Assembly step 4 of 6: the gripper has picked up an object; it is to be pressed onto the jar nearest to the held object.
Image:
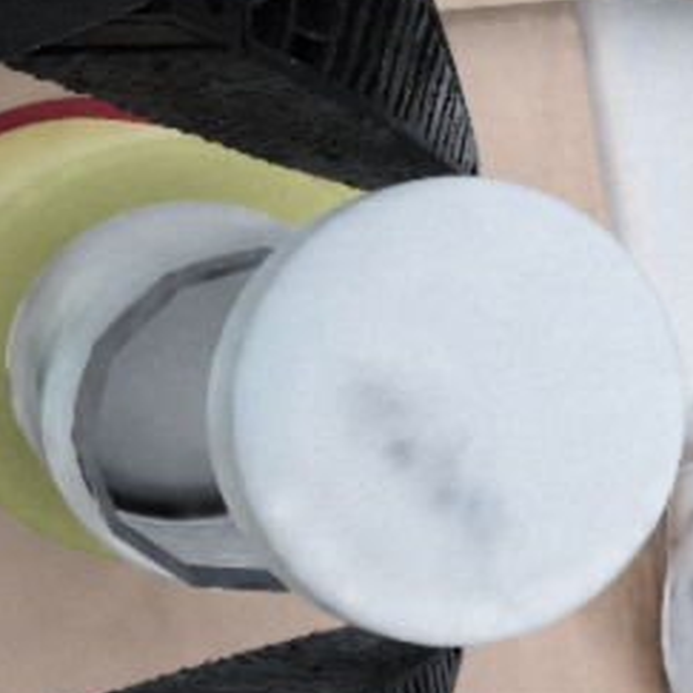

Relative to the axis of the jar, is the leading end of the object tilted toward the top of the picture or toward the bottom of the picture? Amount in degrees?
down, 11.5°

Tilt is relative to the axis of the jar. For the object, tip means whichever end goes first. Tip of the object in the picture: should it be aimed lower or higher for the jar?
higher

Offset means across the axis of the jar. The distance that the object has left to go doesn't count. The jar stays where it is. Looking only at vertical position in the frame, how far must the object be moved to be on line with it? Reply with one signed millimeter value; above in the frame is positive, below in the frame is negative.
-10 mm

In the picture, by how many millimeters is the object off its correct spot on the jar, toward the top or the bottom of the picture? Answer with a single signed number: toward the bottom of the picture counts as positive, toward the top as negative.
-10 mm
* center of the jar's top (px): [282, 427]
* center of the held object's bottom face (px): [454, 409]
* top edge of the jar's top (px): [261, 254]
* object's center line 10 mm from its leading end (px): [486, 410]
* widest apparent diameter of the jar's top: 378 px
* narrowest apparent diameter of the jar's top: 329 px
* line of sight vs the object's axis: 23.0°
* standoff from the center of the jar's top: 4.1 cm
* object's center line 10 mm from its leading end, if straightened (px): [484, 426]
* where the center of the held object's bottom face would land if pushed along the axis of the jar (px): [350, 351]
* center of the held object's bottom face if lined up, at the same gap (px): [376, 500]
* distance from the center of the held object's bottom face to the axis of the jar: 1.5 cm
